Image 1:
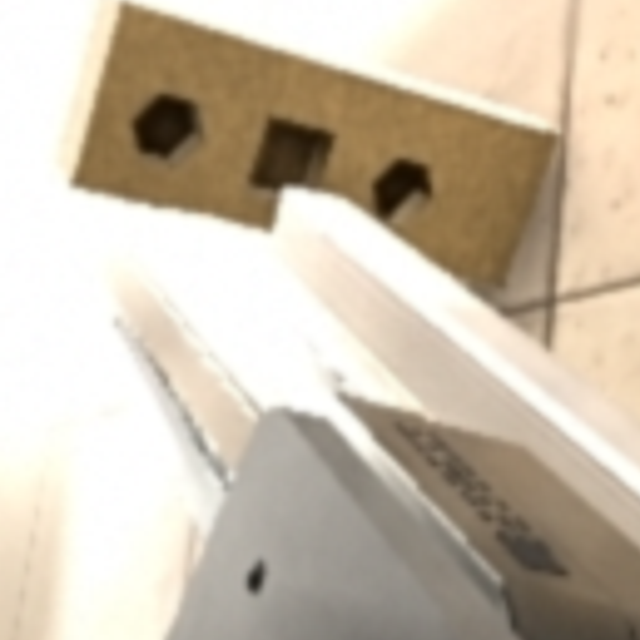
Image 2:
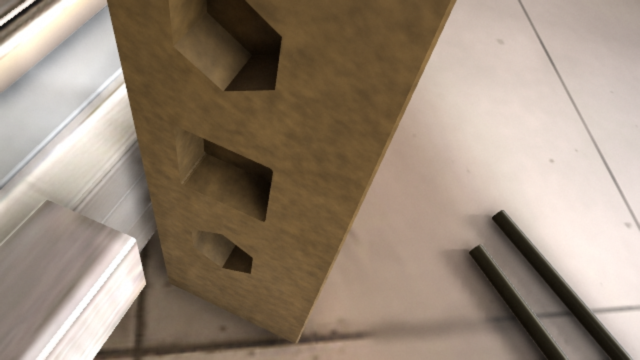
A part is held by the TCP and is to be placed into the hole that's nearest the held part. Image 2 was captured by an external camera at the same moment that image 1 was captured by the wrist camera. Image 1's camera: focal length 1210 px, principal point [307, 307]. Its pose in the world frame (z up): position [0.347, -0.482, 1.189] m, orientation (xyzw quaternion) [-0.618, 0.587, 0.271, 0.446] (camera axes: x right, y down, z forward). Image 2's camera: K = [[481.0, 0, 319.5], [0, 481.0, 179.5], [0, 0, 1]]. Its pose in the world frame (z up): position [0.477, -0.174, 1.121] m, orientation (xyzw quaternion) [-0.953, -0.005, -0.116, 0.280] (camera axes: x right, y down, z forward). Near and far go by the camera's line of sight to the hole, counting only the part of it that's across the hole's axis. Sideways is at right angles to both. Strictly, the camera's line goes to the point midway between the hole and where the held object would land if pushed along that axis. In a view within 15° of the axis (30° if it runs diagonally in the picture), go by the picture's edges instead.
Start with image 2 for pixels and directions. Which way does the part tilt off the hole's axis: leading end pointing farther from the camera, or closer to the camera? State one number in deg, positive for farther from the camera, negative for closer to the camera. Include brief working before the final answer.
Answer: If it were straight, the part would be seen about 74° from end-on
It's seen about 70° from end-on
Its rear end leans 74 - 70 = 4° closer to the camera, so its leading end points farther from the camera
Answer: 4
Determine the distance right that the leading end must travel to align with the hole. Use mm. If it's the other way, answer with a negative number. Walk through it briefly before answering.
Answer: Leading end at [98, 244], hole at [222, 177]
Gap along the axis ≈ 32.6 mm
Pushed straight in, it lands at [173, 150]
Its miss has a component of 55.4 px left
Scale that way ≈ 3.66 px/mm
Offset = 55.4 / 3.66 = 15.1 mm
Answer: 15.1
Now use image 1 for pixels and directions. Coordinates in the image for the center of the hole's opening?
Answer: [291, 162]
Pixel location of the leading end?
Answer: [305, 227]
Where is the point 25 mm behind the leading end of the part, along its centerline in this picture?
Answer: [328, 246]
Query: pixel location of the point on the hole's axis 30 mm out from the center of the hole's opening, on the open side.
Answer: [322, 183]
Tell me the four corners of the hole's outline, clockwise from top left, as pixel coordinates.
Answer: [269, 115], [336, 133], [312, 207], [245, 191]
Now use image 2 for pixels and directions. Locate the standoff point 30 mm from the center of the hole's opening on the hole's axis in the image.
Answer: [161, 265]
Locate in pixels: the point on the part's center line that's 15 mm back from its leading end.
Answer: [54, 296]
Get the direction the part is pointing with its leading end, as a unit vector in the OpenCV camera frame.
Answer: [0.35, -0.69, 0.64]
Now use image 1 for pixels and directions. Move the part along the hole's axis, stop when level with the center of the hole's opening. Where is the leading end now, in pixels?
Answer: [273, 201]
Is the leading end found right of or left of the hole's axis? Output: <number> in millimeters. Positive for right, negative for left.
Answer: -7.0
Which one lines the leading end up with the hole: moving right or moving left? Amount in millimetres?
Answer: 7.0 mm right
